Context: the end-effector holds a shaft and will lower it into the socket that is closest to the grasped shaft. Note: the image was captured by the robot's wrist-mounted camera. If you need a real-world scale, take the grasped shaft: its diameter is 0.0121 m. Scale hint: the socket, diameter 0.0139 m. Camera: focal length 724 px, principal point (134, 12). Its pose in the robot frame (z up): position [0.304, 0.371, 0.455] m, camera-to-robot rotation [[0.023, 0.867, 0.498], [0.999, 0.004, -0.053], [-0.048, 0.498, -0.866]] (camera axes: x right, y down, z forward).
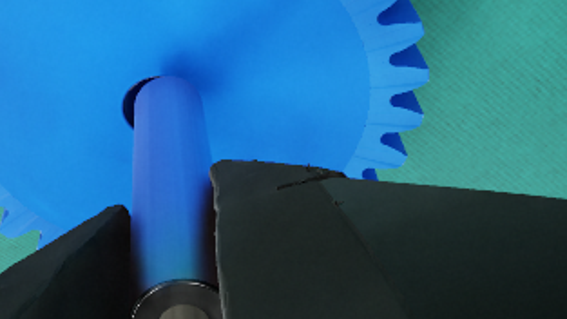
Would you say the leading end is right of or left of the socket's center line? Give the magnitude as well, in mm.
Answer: Right, 1 mm
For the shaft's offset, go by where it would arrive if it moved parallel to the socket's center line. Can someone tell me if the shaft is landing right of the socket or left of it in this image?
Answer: It's landing right of it.
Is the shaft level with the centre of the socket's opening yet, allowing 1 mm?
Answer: No
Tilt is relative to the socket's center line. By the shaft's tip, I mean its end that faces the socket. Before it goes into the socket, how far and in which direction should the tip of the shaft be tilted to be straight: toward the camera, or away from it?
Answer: 11° toward the camera
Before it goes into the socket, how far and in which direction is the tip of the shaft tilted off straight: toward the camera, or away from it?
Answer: 11° away from the camera
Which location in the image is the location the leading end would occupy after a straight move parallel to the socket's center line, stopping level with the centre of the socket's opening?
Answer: (168, 86)
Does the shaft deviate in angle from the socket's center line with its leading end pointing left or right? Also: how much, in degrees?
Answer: Left, 2 deg
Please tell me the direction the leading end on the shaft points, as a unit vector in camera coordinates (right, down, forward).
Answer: [0.01, -0.32, 0.95]
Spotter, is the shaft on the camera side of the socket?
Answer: Yes
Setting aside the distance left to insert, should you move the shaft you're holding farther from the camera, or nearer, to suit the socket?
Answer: Farther
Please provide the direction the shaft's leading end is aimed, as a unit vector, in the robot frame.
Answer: [0.19, -0.04, -0.98]
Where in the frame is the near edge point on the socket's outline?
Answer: (161, 78)
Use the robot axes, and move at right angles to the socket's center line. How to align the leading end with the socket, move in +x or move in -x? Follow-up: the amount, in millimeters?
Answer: +x, 5 mm
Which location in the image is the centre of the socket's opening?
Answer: (161, 108)
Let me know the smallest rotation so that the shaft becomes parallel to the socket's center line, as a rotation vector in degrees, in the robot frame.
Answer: [2, 11, 0]
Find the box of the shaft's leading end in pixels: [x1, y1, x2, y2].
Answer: [134, 75, 202, 136]
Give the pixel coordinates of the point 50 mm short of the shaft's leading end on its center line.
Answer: (182, 305)
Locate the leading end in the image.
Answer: (168, 106)
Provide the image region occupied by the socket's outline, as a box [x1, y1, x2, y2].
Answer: [125, 78, 198, 137]
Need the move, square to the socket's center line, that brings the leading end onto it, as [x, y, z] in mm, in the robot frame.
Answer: [5.1, -1.4, 0.0]
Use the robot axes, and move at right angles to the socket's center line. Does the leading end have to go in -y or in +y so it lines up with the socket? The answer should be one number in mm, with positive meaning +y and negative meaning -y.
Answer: -1
